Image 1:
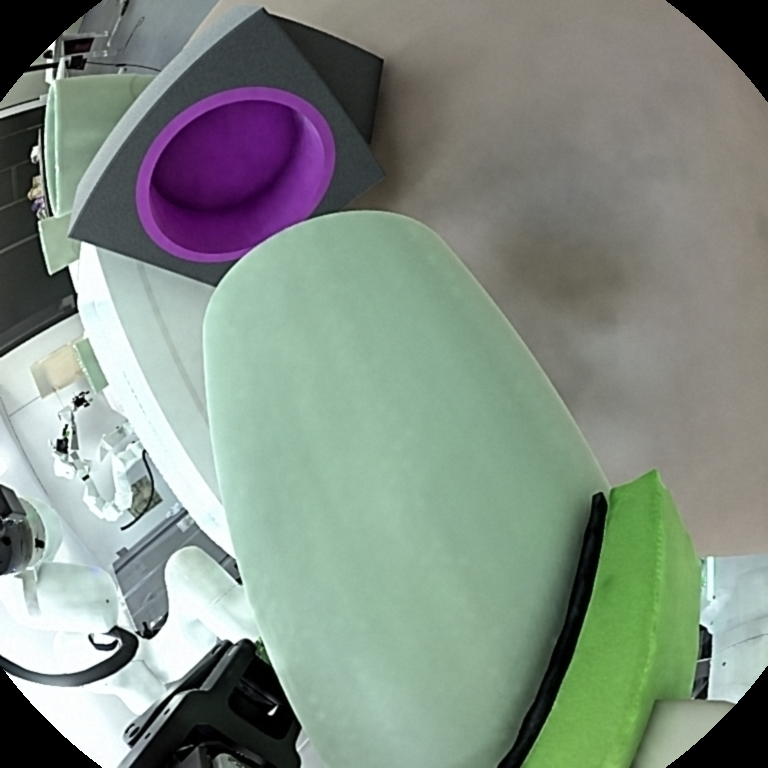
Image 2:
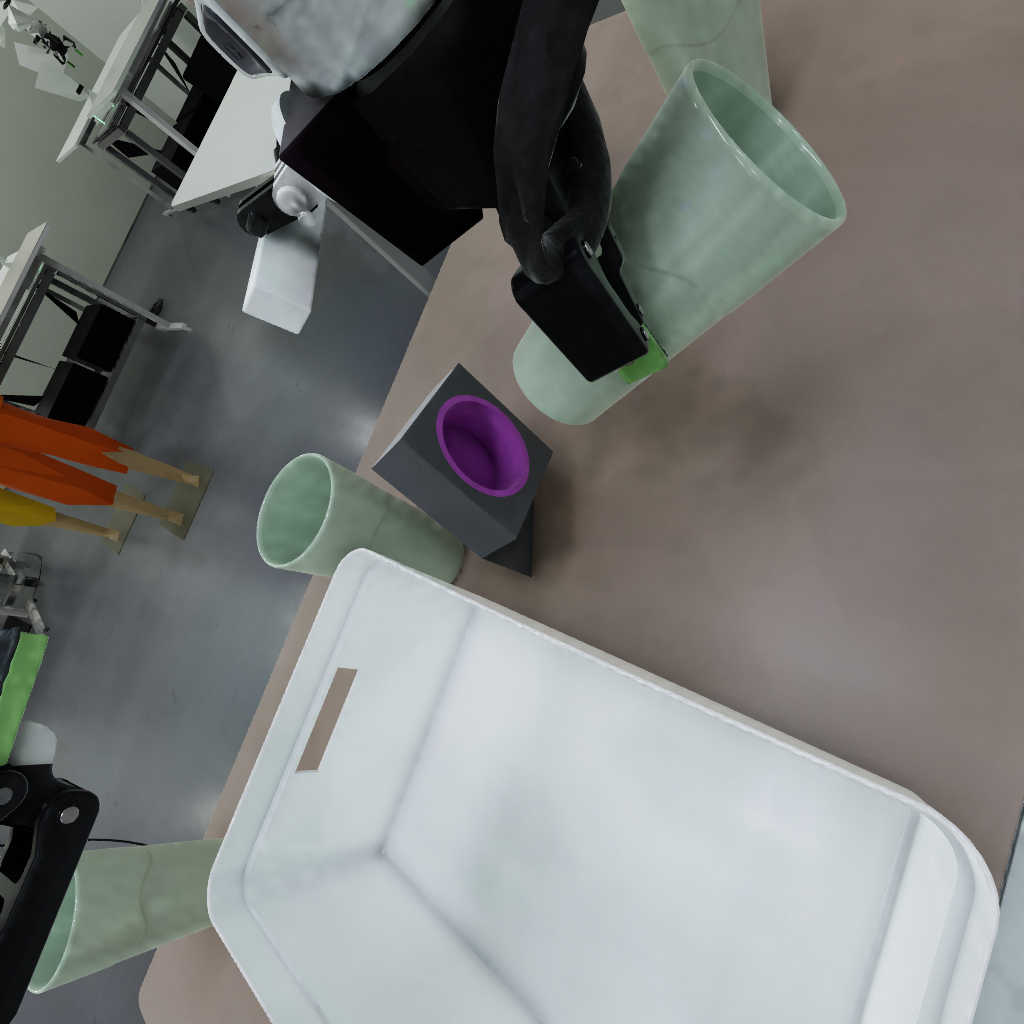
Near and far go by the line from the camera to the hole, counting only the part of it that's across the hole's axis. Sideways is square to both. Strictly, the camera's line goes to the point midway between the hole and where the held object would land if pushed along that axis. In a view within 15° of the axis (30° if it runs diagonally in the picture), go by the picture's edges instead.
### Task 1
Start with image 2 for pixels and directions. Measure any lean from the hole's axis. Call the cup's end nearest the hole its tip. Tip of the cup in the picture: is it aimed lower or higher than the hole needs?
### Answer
lower

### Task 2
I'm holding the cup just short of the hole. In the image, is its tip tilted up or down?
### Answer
Down

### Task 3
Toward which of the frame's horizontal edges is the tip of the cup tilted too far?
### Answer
Toward the bottom edge

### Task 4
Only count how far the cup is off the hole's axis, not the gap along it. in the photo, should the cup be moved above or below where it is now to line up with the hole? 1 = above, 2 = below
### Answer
2

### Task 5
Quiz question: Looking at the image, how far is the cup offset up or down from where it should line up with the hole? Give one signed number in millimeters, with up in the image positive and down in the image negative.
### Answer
+2.3 mm

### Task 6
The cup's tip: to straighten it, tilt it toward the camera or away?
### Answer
Toward, by 6.7°.

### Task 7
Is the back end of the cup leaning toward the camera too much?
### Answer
Yes

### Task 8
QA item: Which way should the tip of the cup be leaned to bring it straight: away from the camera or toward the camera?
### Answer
The tip should be leaned 6.7° toward the camera.

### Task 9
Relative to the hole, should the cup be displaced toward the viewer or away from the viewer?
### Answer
Toward the viewer
